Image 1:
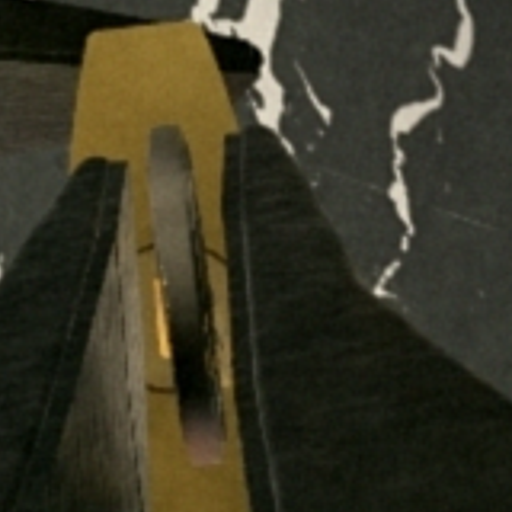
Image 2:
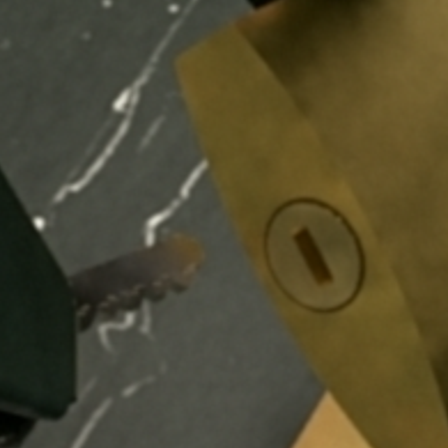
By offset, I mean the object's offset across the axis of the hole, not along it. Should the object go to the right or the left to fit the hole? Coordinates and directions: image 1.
It should go to the left.
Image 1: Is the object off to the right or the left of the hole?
It's off to the right.
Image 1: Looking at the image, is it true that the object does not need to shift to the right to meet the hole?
Yes
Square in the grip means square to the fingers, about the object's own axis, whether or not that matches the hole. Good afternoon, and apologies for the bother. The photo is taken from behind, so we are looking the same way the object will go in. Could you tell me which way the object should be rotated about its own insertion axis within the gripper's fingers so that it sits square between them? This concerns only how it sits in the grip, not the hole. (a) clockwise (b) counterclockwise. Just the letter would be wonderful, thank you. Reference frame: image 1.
a
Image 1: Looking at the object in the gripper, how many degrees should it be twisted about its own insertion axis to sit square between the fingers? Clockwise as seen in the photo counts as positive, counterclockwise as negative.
5°
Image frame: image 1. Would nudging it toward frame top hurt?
No
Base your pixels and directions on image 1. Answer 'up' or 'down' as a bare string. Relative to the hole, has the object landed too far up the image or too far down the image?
down
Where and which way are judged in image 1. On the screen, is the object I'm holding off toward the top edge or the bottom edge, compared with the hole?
bottom
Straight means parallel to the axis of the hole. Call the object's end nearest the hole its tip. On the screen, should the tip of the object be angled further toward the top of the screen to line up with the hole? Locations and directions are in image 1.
No
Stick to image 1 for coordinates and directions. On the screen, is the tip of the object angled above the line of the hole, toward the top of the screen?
Yes
